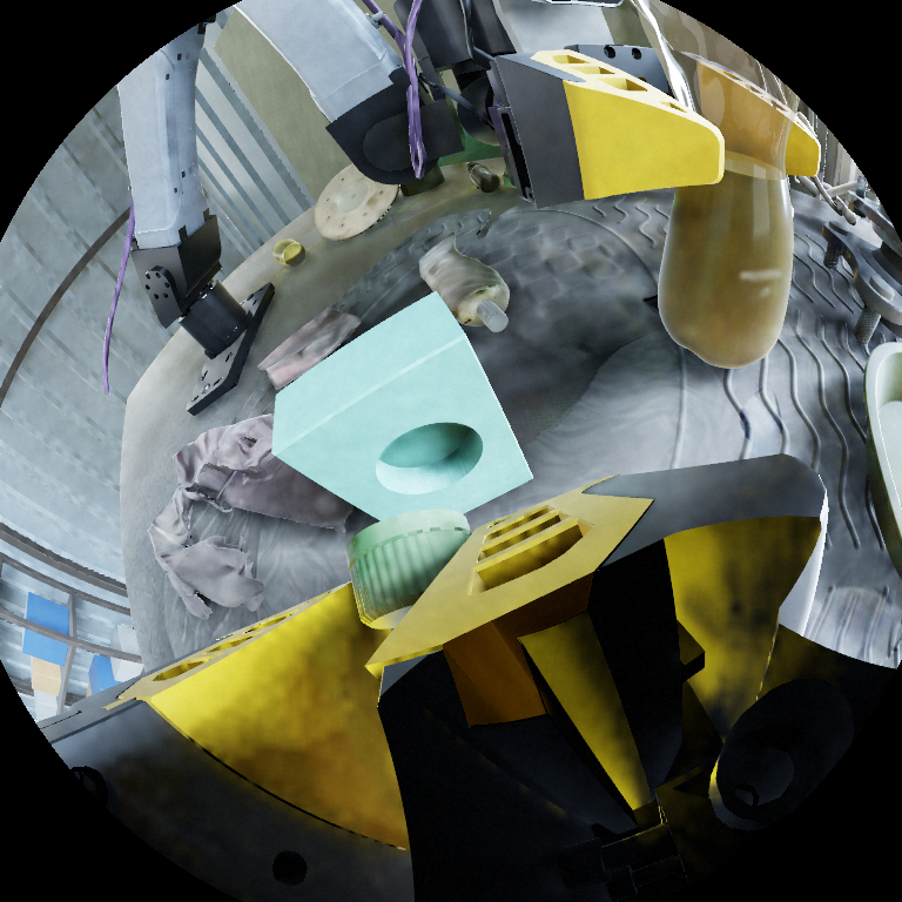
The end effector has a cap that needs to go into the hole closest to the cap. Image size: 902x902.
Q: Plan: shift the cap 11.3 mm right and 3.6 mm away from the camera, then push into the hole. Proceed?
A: No. Tilt the cap's tail end 2° towards the camera, pivoting on its leading end. Then make that move, and slide it straight in.

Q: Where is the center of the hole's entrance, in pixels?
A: [430, 462]

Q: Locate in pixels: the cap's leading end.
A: [407, 541]

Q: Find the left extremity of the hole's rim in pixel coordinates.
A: [377, 477]

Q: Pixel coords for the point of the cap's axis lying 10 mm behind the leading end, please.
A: [419, 581]

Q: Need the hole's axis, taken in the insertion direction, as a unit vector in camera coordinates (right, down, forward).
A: [-0.30, -0.75, 0.59]

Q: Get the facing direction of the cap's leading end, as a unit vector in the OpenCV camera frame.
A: [-0.32, -0.77, 0.55]

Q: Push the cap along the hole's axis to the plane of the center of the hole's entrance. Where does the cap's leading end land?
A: [388, 466]

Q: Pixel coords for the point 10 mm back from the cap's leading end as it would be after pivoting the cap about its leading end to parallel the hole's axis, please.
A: [418, 581]
